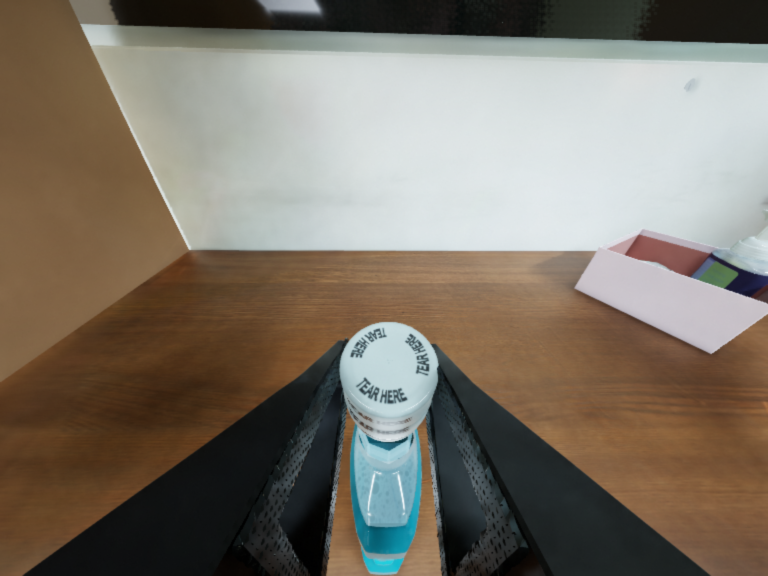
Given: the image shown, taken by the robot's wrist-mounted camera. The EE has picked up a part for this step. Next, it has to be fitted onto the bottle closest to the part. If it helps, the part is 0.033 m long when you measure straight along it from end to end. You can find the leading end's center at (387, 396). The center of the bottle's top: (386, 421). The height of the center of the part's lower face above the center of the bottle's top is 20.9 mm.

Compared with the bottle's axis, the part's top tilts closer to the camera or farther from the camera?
closer
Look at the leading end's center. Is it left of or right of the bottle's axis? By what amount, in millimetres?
0 mm
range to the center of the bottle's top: 12.3 cm
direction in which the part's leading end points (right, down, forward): [0.00, 0.68, 0.73]
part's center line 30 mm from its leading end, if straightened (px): (389, 349)
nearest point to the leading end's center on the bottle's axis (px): (387, 397)
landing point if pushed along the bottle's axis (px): (386, 420)
